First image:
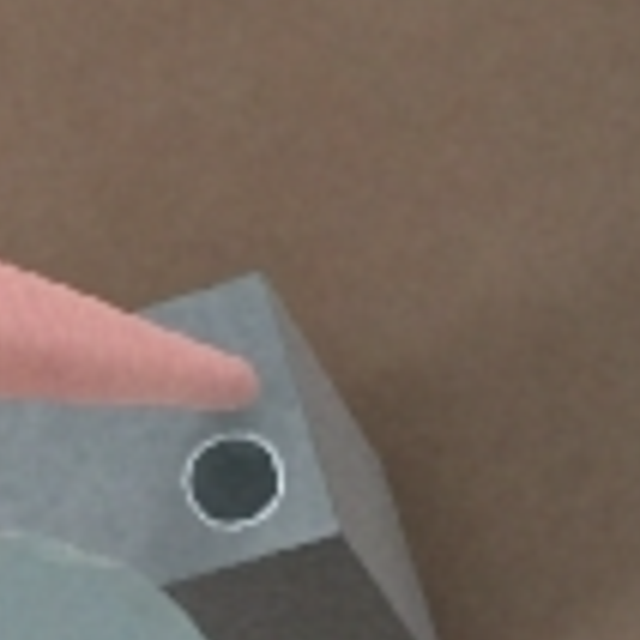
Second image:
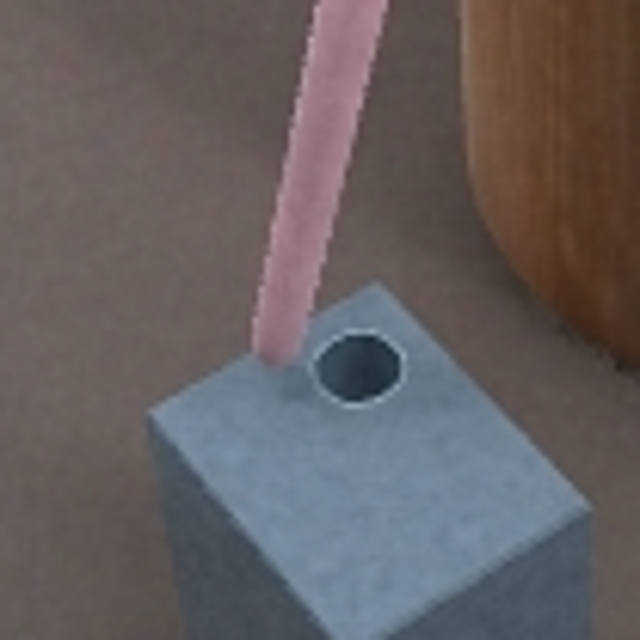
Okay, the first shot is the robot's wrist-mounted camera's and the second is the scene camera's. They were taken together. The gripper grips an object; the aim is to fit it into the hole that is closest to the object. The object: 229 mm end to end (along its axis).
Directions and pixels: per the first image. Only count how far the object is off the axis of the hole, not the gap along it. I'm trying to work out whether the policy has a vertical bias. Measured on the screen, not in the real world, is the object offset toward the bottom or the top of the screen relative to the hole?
Top

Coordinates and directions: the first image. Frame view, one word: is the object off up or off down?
up

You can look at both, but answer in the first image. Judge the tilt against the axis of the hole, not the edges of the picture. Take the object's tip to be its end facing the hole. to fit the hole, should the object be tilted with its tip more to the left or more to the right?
right

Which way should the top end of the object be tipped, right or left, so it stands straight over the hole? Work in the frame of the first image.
It should be tipped left.

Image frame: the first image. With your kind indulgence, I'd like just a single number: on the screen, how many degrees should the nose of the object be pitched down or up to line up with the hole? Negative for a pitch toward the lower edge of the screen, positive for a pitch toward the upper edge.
-16.4°

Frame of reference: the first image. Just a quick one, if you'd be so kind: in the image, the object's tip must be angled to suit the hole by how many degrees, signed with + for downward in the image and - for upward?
+16.4°

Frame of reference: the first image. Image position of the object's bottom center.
[237, 385]

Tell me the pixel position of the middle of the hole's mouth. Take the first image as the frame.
[233, 480]

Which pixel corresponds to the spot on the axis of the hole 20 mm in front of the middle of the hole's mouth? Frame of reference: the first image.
[179, 408]

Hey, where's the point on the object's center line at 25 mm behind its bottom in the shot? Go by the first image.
[195, 375]

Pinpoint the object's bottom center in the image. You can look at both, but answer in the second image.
[272, 362]

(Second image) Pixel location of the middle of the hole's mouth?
[358, 367]

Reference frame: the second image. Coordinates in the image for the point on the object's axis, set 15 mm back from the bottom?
[302, 226]

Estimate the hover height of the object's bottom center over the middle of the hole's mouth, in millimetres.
3.0

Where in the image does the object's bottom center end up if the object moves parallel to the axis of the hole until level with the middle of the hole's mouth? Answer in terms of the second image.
[274, 384]

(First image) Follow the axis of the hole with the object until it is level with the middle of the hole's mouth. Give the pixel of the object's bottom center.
[244, 396]

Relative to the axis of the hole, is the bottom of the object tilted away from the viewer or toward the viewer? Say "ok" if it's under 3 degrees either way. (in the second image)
Toward

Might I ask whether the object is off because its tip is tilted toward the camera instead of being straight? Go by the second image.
Yes
